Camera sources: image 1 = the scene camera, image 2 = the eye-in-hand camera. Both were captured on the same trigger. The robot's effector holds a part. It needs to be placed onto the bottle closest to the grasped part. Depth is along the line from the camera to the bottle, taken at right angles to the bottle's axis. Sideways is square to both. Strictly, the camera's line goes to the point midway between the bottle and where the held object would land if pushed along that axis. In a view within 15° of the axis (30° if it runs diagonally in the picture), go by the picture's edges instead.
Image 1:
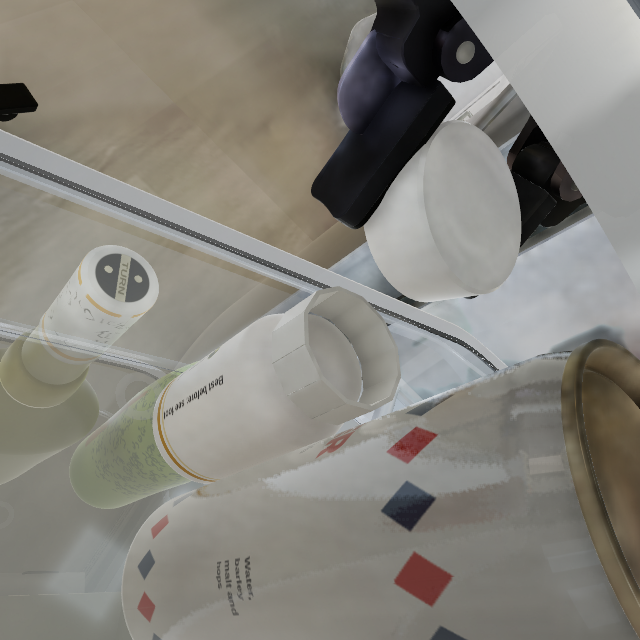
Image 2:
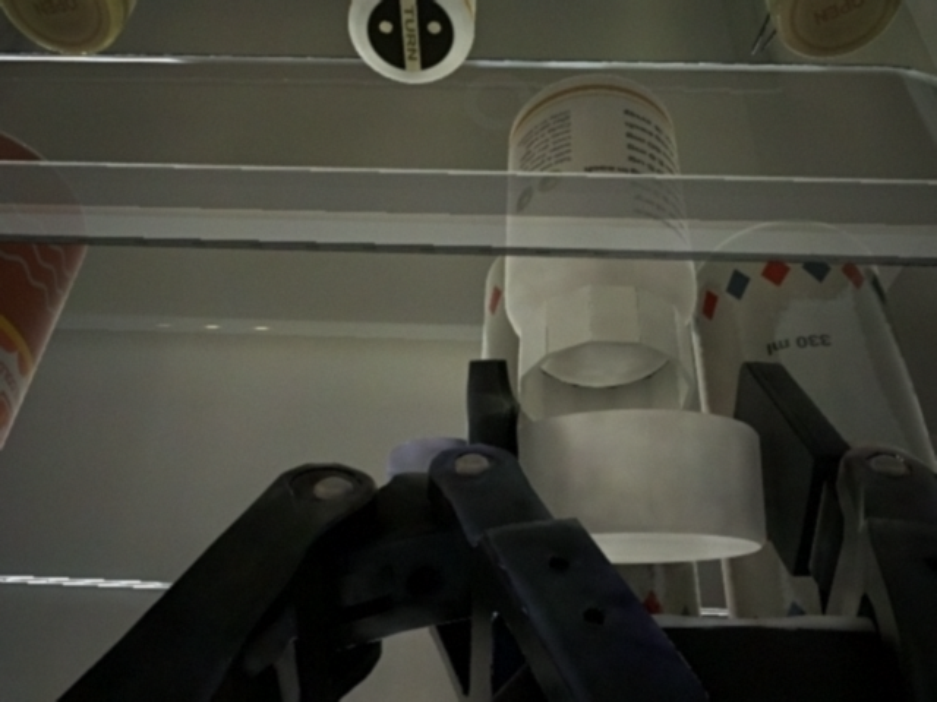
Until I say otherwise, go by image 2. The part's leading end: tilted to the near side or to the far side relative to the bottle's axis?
Near side
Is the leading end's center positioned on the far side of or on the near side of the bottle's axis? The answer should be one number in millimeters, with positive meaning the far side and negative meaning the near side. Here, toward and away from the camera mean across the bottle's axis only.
-26
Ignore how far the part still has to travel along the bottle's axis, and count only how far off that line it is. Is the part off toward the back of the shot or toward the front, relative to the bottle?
Toward the front
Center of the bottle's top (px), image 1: (355, 345)
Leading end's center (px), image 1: (418, 222)
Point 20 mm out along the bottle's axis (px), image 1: (407, 318)
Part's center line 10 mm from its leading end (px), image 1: (448, 214)
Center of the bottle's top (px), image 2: (605, 396)
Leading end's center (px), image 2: (626, 442)
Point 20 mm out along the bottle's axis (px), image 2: (608, 477)
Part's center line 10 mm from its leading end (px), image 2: (629, 499)
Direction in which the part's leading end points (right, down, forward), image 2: [0.01, -0.95, 0.32]
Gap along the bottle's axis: 28 mm
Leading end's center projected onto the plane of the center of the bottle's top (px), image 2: (619, 318)
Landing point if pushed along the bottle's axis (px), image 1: (349, 269)
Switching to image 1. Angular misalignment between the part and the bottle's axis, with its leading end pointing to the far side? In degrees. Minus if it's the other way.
11
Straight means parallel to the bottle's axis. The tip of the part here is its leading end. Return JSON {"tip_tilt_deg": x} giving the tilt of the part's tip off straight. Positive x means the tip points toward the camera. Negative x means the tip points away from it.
{"tip_tilt_deg": -11}
